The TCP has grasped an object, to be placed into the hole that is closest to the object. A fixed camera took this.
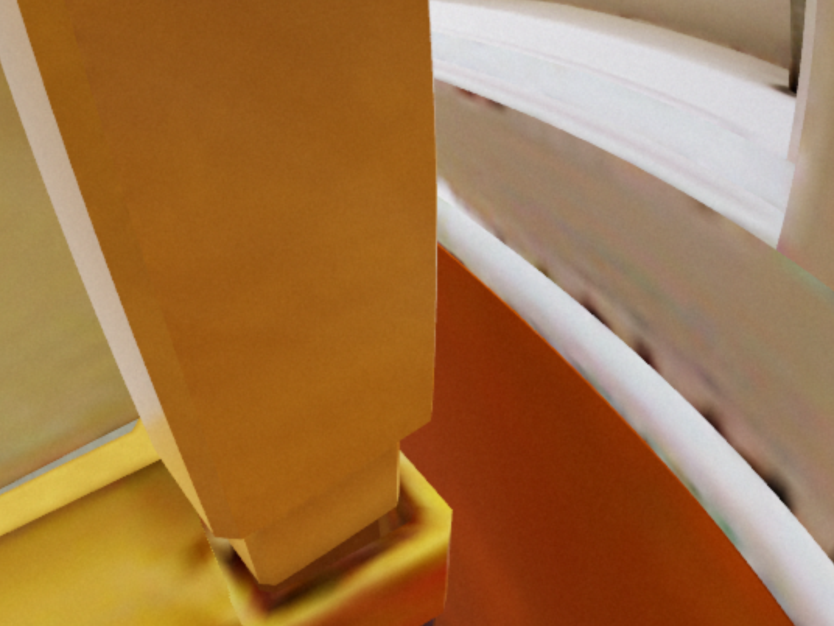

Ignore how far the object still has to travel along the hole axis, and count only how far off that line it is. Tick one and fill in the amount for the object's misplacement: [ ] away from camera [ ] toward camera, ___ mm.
Away from camera, 1.2 mm
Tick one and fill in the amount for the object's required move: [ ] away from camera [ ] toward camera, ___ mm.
Toward camera, 1.2 mm
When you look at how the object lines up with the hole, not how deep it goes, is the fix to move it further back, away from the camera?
No
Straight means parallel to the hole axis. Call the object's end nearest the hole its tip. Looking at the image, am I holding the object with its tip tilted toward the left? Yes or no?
Yes
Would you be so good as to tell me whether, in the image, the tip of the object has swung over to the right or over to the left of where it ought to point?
It has swung 2° over to the left.
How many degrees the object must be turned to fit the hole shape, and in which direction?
7° clockwise
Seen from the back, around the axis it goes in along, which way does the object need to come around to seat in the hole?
Clockwise
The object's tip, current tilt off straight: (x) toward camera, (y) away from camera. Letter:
y
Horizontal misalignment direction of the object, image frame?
left
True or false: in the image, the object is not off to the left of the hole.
False
